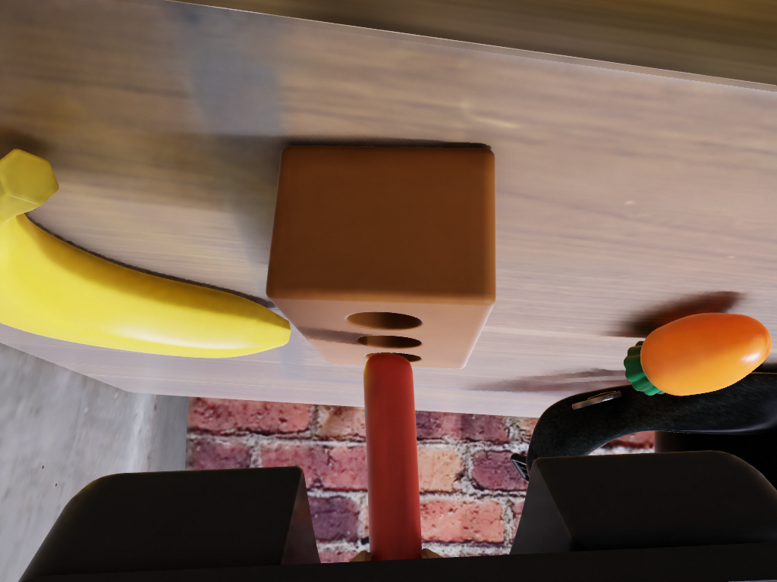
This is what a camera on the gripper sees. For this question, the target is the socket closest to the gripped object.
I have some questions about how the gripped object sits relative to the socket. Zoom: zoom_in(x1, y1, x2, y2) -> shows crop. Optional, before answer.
zoom_in(240, 252, 570, 582)
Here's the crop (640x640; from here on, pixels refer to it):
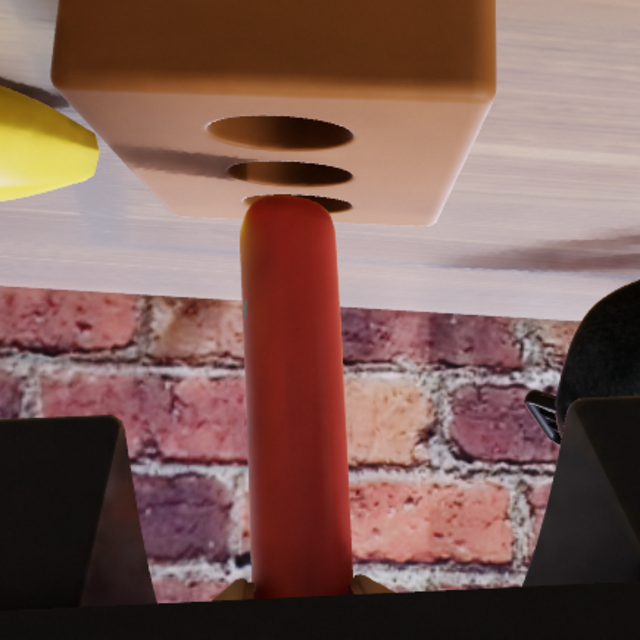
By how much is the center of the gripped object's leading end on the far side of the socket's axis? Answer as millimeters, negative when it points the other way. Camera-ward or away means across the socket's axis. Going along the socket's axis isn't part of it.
+0.1
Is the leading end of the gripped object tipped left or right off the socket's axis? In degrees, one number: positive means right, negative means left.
-1
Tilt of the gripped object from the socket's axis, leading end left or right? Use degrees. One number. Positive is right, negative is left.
-1
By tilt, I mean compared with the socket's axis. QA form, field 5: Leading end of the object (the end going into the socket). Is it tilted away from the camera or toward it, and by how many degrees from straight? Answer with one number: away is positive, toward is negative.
16°
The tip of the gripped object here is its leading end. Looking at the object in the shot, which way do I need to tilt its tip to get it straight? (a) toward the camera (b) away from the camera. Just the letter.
a
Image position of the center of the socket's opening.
x=289, y=174
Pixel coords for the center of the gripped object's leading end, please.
x=285, y=203
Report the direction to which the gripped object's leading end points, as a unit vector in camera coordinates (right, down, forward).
[0.03, -0.84, 0.54]
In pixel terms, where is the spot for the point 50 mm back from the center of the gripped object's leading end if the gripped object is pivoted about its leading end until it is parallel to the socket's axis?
x=269, y=540
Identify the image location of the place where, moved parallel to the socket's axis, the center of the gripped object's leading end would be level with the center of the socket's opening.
x=287, y=174
